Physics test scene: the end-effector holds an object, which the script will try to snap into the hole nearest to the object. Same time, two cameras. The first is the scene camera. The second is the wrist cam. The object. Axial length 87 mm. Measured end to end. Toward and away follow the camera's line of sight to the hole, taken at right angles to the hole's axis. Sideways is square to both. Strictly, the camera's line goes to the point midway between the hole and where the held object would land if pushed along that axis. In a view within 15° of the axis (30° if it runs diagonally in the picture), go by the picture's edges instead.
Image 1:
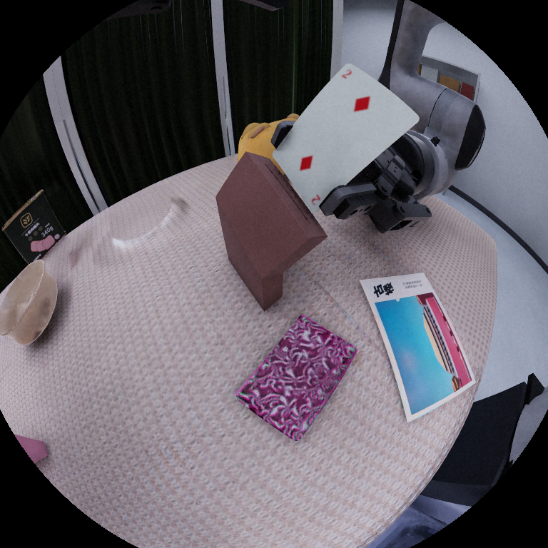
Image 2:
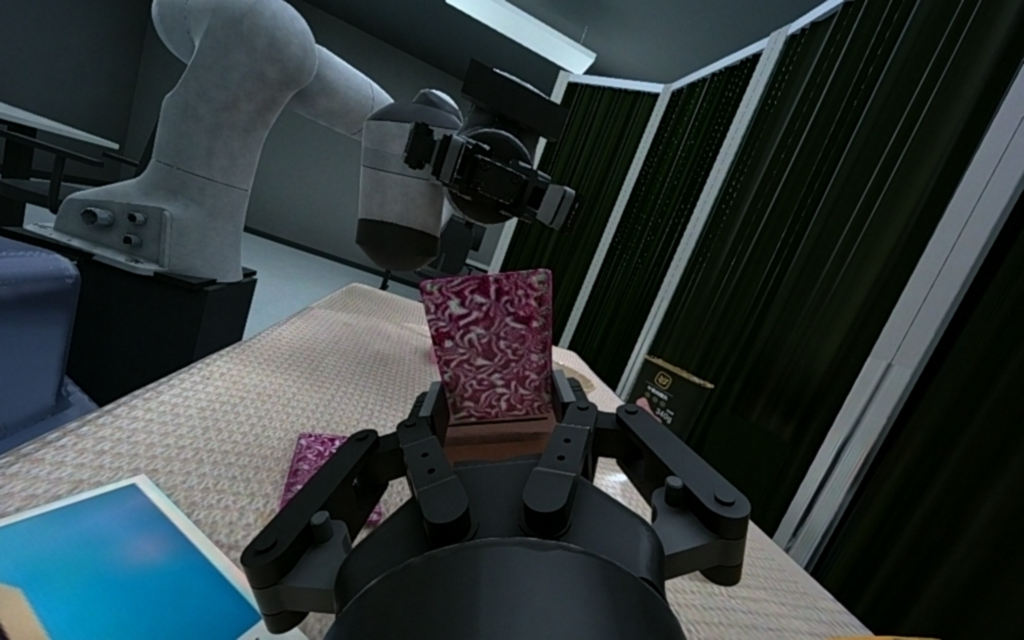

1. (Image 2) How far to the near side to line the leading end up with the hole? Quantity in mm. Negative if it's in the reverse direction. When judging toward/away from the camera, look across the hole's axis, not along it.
-1.6
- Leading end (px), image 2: (502, 417)
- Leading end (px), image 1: (291, 181)
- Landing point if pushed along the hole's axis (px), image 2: (502, 424)
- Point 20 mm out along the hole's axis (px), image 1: (305, 170)
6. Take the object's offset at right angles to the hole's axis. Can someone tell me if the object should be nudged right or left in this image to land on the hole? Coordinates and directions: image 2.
It should be nudged left.
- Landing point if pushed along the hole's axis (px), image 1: (285, 188)
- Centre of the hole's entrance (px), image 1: (285, 190)
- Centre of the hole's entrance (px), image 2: (497, 422)
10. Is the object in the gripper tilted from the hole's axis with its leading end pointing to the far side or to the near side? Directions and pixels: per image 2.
Near side
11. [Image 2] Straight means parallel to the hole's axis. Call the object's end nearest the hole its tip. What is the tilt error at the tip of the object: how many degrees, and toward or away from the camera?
7.8° toward the camera
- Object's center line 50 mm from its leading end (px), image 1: (340, 127)
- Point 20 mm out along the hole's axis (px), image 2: (495, 400)
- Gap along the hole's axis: 6.4 mm
